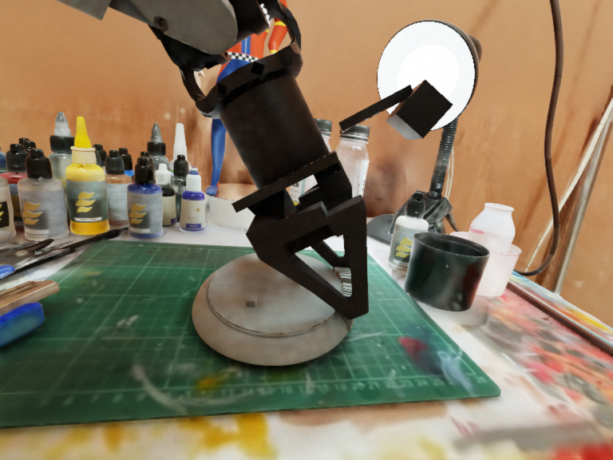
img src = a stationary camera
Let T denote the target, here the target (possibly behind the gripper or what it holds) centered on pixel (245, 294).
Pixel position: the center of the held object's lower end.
(277, 297)
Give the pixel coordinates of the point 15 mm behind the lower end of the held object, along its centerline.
(279, 279)
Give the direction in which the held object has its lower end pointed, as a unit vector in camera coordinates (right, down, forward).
[-0.12, 0.95, 0.27]
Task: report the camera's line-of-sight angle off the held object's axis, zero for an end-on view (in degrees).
61°
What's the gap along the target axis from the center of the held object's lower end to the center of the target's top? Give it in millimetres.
4.1 mm
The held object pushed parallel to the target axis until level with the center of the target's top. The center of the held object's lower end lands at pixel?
(277, 301)
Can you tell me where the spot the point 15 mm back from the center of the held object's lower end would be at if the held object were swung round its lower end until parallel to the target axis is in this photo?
(279, 280)
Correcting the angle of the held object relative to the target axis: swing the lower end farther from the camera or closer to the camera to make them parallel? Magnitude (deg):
farther, 1°
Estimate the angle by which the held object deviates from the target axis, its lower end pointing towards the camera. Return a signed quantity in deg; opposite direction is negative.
1
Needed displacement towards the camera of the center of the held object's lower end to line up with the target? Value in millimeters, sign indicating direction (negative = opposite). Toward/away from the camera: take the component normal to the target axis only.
-8.6
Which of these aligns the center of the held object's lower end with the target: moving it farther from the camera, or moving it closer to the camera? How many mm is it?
farther, 8.6 mm
